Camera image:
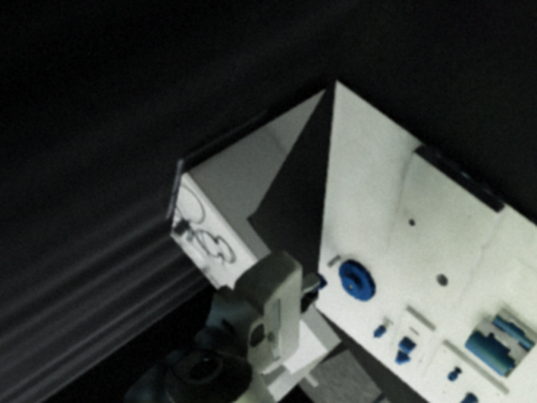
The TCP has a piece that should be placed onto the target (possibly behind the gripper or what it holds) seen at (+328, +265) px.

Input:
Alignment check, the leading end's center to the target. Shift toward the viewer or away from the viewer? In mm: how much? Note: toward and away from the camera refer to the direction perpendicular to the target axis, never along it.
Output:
Hard to tell from this view: somewhere between 17.0 mm toward and 0.0 mm. I'd look again from closer, or from another side.
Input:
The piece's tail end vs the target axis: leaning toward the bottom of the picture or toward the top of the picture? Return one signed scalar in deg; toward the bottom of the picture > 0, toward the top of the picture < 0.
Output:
0
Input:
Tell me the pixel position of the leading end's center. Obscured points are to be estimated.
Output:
(321, 279)
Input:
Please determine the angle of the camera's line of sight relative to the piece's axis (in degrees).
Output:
61°
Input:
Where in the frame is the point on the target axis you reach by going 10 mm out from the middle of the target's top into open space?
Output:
(323, 269)
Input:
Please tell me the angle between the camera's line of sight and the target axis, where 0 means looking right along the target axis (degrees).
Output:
59°
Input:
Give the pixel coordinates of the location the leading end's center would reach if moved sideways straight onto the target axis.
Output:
(318, 273)
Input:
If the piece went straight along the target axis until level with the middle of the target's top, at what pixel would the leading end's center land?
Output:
(331, 271)
